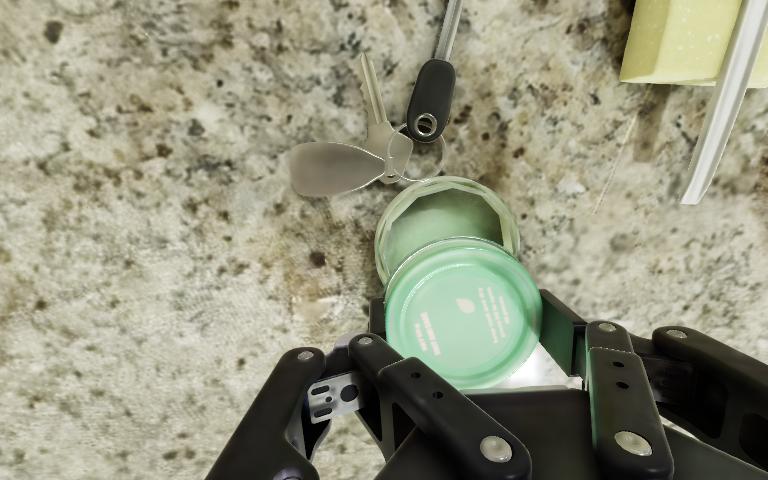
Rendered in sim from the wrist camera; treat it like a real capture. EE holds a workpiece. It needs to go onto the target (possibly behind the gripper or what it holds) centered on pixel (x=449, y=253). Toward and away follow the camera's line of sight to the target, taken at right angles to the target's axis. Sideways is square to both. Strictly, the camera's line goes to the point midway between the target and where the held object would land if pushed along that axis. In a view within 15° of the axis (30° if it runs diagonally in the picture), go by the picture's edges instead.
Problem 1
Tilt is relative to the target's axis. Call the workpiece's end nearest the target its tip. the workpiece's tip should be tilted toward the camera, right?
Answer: yes
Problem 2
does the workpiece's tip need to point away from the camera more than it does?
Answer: no
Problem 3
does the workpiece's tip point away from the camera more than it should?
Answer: yes
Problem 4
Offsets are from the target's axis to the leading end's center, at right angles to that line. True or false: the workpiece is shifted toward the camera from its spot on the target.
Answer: False
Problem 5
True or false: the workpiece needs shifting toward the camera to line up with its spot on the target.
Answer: True
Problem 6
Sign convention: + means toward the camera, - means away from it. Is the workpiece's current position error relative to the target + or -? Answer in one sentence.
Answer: The error is -.
